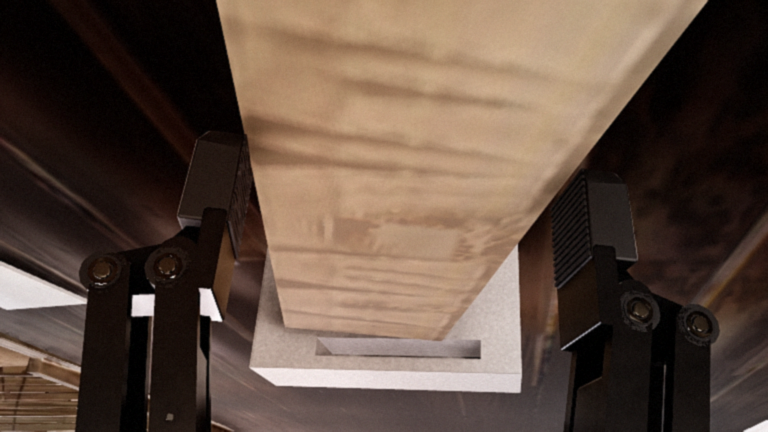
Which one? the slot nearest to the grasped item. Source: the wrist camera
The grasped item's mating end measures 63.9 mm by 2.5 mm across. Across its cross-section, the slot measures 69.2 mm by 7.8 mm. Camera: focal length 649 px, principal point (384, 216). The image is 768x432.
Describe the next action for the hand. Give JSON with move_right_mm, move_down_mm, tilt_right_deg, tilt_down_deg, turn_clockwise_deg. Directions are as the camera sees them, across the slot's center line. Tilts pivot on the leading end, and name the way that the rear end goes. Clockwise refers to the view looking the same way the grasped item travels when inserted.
{"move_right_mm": 11.7, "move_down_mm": 4.6, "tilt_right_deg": -15, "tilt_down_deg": -3, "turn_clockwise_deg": -1}
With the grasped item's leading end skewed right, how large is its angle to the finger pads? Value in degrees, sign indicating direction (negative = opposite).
0.3
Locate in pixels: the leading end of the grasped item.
(364, 331)
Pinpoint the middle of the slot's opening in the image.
(396, 347)
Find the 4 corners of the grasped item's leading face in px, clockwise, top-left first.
(285, 321), (441, 335), (441, 341), (285, 327)
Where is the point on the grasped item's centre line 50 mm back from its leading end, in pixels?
(373, 296)
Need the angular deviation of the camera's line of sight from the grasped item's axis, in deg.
13.7°
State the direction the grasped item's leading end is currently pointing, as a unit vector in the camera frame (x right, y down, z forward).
[-0.09, 0.39, 0.91]
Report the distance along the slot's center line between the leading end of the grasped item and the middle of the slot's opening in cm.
1.0 cm
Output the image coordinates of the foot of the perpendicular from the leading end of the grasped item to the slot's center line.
(392, 341)
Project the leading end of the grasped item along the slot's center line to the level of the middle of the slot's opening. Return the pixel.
(368, 338)
